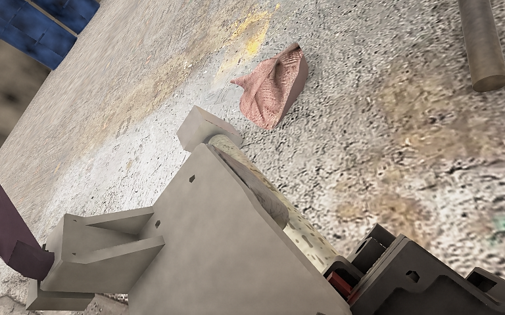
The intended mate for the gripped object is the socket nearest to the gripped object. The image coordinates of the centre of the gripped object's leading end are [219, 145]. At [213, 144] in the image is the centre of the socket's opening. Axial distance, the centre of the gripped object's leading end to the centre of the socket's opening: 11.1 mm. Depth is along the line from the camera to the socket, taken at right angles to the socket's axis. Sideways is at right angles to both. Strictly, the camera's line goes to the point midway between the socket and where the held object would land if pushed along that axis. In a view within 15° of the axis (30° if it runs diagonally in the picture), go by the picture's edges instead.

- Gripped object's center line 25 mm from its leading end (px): [224, 151]
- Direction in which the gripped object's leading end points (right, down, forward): [-0.37, -0.37, 0.85]
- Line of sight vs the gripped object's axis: 25 deg
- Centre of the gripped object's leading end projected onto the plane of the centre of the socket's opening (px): [216, 141]

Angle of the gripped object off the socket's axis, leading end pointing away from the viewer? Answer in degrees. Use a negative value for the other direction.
13

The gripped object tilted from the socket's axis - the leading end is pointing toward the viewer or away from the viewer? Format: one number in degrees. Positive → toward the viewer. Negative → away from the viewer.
-13

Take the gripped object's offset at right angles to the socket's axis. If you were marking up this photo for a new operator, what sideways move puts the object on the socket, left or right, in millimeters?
Left, 6.3 mm

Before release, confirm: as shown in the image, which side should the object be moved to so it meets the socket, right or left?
Left
